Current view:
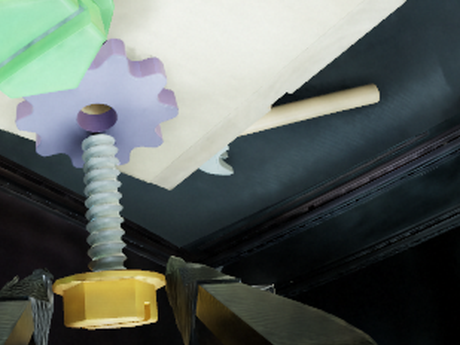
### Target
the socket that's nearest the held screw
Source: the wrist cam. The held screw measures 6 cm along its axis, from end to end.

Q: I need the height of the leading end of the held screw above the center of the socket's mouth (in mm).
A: 6.2 mm

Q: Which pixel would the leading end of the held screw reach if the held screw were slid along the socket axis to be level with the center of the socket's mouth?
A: (97, 127)

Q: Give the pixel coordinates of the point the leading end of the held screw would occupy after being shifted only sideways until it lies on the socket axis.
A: (98, 131)

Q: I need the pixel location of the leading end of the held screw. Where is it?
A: (98, 140)

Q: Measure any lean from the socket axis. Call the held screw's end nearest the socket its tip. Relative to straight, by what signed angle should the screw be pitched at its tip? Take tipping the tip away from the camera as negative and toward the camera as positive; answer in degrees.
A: -14.3°

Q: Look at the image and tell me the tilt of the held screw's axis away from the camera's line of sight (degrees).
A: 62.1 degrees

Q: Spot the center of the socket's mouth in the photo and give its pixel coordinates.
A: (97, 118)

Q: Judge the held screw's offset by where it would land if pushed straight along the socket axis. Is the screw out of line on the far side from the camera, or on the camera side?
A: On the far side from the camera, 4.4 mm.

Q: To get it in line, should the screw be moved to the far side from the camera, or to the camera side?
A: To the camera side, 4.4 mm.
